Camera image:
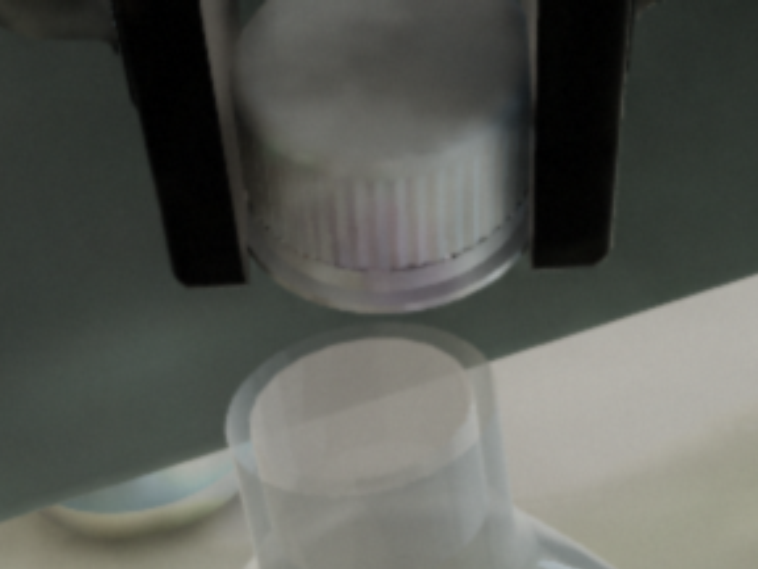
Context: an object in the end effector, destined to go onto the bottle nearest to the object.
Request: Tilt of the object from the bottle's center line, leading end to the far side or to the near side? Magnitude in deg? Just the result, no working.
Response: 13° to the far side
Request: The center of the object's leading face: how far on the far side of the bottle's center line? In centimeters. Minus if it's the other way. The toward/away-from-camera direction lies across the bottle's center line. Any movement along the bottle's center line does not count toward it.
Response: -0.5
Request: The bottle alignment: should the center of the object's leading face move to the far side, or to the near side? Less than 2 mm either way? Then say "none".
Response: Far side
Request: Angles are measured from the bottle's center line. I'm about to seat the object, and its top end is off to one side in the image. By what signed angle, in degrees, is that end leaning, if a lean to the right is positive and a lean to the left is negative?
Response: 4°
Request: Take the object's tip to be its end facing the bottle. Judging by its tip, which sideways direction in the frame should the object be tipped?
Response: Right
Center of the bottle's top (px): (360, 406)
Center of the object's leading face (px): (390, 199)
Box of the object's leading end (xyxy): [235, 89, 547, 316]
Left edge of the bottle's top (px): (248, 428)
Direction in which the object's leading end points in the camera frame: [0.11, 0.51, 0.85]
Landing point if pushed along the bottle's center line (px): (427, 424)
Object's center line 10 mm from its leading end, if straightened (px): (374, 97)
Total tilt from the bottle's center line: 14°
